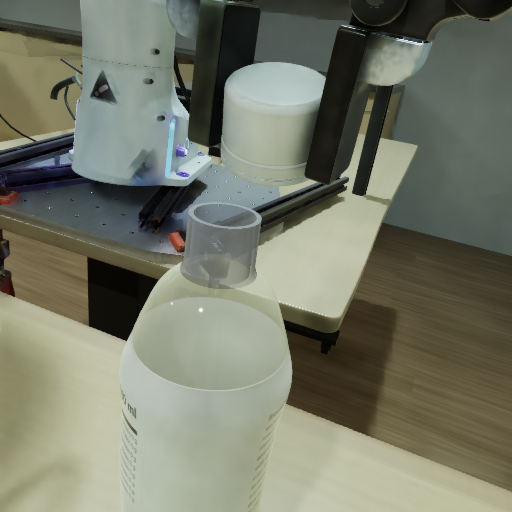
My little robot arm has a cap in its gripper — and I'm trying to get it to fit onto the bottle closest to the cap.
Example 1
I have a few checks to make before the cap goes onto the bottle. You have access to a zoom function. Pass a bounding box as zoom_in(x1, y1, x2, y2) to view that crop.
zoom_in(130, 50, 410, 330)
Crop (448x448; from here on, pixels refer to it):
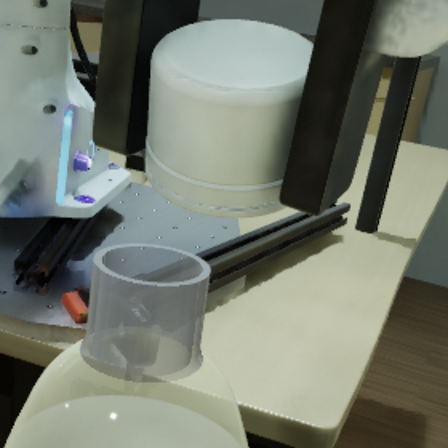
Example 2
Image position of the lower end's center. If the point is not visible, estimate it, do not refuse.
(228, 171)
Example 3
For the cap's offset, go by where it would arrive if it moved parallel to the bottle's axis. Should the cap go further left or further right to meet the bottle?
left
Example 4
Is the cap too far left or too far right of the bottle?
right
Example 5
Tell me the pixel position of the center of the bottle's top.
(153, 262)
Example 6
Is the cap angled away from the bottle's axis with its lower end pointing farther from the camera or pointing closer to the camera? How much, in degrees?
20.3 degrees farther
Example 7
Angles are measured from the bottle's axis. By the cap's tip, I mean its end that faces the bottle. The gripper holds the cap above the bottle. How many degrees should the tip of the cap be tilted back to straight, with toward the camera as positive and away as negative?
+20.3°
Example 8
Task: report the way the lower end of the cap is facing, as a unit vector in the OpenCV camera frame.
[-0.04, 0.70, 0.71]
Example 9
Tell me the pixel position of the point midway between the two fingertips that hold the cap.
(221, 169)
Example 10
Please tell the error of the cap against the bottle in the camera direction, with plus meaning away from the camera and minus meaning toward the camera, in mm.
-6 mm
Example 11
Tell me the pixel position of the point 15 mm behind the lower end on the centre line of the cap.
(234, 98)
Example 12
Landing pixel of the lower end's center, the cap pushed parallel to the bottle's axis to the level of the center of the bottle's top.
(211, 282)
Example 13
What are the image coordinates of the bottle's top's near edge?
(147, 284)
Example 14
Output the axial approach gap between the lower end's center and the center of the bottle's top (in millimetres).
23
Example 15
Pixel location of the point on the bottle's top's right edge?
(212, 270)
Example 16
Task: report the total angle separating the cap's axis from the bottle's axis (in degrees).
20.8
